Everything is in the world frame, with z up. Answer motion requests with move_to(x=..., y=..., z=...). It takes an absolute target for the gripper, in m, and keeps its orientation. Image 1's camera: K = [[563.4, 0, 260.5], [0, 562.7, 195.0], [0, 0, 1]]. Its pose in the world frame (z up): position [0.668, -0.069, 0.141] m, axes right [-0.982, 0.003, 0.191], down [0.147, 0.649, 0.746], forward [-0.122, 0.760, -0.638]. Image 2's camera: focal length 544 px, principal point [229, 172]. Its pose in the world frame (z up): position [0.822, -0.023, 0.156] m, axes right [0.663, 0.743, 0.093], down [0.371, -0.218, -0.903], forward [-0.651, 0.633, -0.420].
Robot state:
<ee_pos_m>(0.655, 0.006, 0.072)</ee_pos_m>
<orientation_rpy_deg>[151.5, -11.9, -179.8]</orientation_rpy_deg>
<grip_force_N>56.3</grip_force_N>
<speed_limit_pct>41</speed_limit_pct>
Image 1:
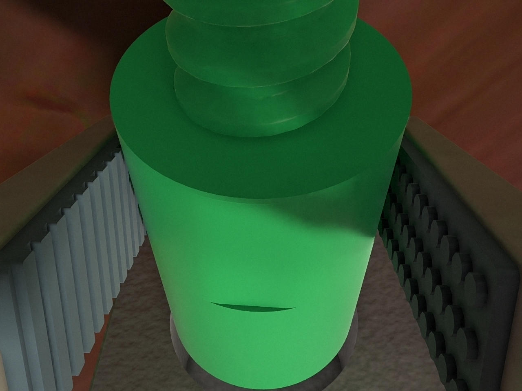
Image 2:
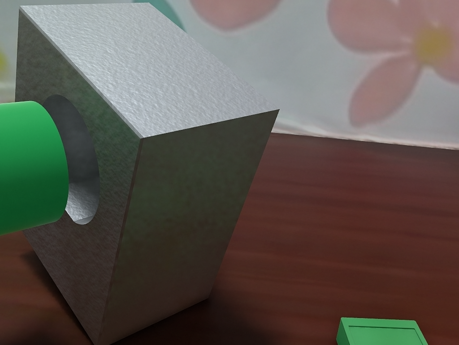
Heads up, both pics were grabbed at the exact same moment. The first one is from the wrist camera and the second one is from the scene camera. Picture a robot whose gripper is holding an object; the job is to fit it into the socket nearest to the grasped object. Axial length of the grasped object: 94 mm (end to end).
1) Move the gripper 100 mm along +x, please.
move_to(x=0.755, y=0.006, z=0.072)

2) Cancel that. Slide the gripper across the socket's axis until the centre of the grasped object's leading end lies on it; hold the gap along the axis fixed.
move_to(x=0.654, y=0.006, z=0.070)
